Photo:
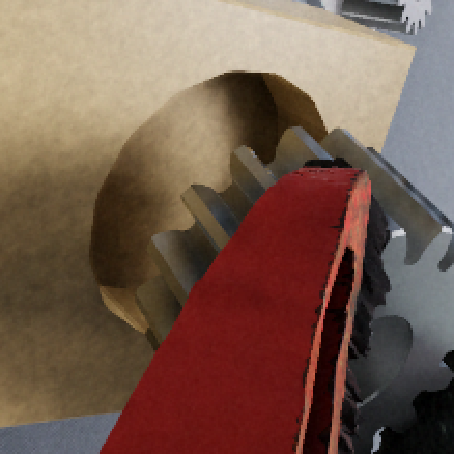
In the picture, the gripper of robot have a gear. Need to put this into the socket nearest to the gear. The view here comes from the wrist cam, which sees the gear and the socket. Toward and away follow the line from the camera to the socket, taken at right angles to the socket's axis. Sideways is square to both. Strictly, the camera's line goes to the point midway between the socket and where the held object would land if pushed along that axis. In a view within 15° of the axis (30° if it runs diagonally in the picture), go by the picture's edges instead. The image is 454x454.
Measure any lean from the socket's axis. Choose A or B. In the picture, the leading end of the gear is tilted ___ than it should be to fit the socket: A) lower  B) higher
B
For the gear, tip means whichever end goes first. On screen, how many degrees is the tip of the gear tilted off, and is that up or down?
11°, up
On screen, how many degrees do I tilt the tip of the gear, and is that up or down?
11°, down
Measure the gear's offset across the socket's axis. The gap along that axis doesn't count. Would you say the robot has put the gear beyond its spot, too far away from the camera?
Yes
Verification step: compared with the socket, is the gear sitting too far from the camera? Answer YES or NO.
YES
